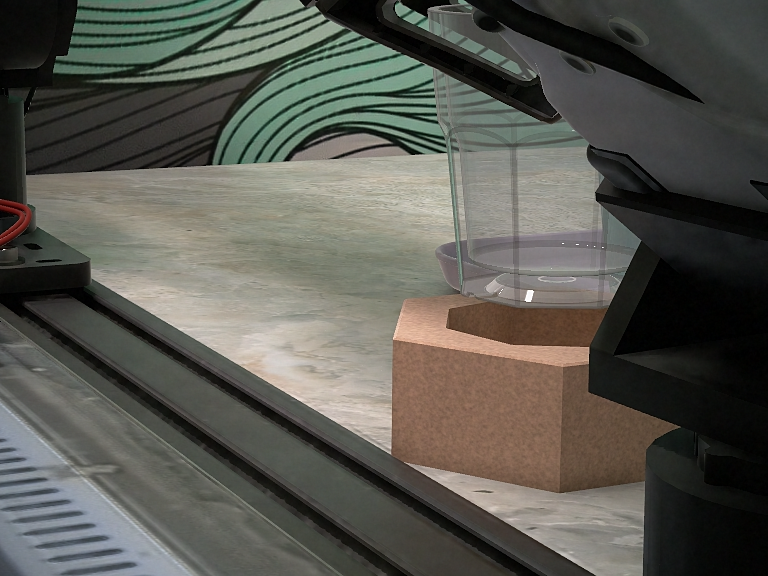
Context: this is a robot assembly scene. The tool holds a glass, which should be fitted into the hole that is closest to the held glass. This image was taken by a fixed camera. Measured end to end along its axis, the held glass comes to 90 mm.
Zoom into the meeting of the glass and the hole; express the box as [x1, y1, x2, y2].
[370, 0, 760, 390]
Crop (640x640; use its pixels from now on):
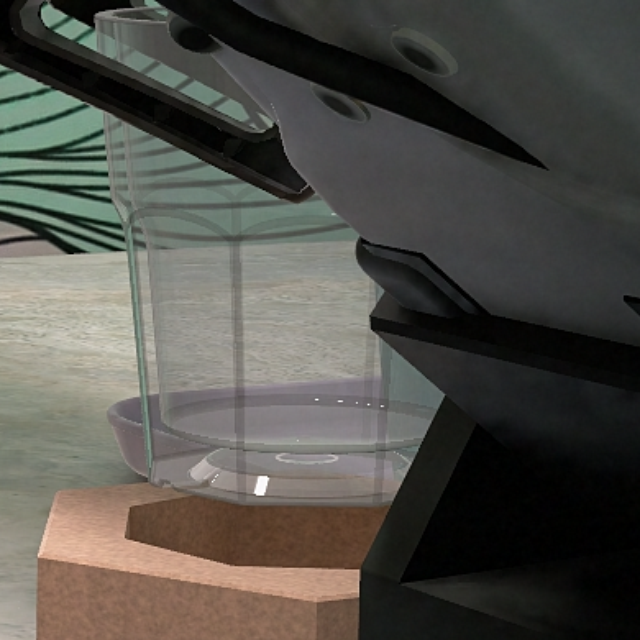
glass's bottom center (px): (306, 476)
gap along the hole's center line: 3 mm
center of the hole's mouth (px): (310, 526)
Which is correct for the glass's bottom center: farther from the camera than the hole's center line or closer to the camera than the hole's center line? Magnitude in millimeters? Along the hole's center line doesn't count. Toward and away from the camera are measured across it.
farther, 34 mm
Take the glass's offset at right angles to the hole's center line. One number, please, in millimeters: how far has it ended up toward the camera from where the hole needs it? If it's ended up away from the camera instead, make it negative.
-34 mm
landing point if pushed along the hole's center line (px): (306, 490)
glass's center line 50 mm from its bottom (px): (310, 223)
